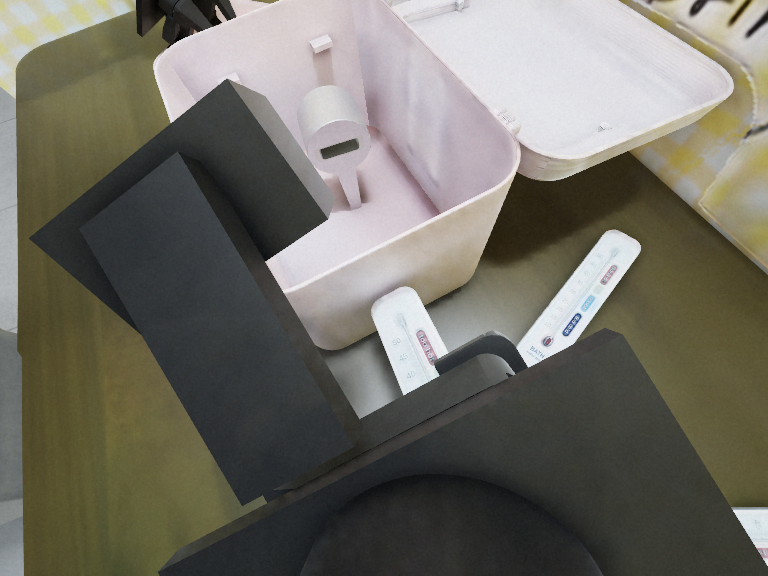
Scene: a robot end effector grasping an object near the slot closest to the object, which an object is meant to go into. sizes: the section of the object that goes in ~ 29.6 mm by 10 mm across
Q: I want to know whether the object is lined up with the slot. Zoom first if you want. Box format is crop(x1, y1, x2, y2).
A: crop(220, 40, 590, 410)
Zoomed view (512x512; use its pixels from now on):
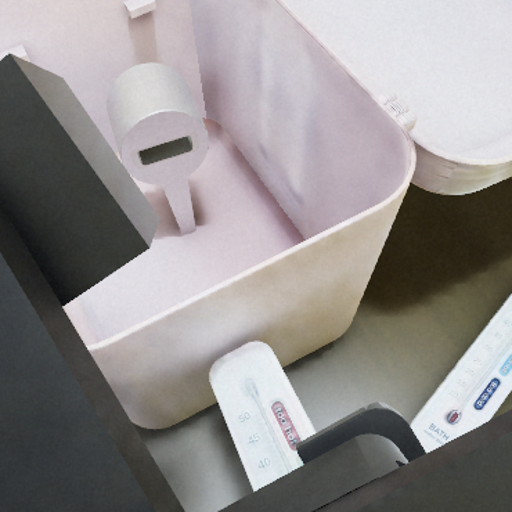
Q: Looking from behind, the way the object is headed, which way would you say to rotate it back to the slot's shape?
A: Clockwise.
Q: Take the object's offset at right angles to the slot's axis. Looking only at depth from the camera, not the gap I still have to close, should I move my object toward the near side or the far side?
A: Toward the near side.
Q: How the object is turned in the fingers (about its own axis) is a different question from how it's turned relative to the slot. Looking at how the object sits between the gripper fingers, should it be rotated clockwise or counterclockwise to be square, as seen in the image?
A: Counterclockwise
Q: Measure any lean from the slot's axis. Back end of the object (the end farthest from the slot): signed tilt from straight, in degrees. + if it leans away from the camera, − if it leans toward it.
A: -13°
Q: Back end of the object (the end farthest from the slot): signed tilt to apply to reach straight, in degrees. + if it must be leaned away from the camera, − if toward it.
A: 13°
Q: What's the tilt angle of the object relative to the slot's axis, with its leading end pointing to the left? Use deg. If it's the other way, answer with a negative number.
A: +5
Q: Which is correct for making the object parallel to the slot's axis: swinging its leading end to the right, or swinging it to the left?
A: Right
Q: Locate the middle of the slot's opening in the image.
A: [165, 150]
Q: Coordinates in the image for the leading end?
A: [236, 354]
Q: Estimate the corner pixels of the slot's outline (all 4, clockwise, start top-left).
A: [136, 151], [190, 134], [193, 150], [142, 166]
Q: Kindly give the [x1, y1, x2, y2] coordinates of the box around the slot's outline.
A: [136, 134, 193, 166]
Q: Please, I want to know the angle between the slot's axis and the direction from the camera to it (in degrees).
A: 43
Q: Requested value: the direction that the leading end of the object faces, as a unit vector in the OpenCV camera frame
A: [-0.33, -0.73, 0.60]
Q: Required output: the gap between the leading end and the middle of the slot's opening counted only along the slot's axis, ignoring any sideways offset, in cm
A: 12.6
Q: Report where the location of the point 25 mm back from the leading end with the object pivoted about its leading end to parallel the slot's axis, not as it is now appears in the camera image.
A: [254, 407]
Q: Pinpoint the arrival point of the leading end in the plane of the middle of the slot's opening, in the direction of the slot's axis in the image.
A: [166, 153]
